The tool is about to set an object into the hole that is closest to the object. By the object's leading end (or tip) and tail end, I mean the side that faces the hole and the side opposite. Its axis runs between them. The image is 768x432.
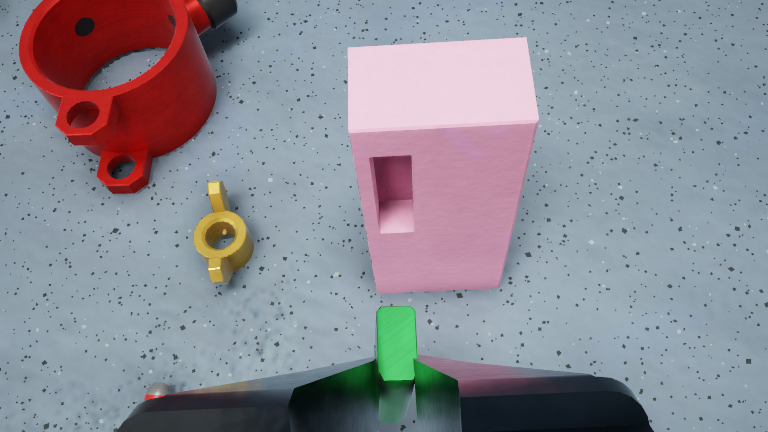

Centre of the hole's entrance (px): [393, 198]
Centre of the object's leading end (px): [392, 334]
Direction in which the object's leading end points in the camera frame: [-0.03, -0.89, 0.46]
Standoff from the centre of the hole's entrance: 43.3 mm
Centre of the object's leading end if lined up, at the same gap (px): [399, 332]
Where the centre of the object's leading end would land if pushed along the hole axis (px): [387, 200]
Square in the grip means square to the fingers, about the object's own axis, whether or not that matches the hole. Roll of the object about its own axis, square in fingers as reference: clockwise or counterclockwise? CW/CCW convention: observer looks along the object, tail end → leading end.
Clockwise
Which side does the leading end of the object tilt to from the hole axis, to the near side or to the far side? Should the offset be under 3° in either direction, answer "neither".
neither
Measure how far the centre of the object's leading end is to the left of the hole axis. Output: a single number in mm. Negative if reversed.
1.9
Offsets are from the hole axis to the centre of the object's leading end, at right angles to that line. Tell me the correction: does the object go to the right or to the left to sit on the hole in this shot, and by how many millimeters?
To the right, 1.9 millimeters
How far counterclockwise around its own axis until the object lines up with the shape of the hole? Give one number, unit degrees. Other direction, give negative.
5
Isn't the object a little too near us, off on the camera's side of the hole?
No
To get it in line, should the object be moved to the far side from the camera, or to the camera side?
To the camera side, 1.2 mm.
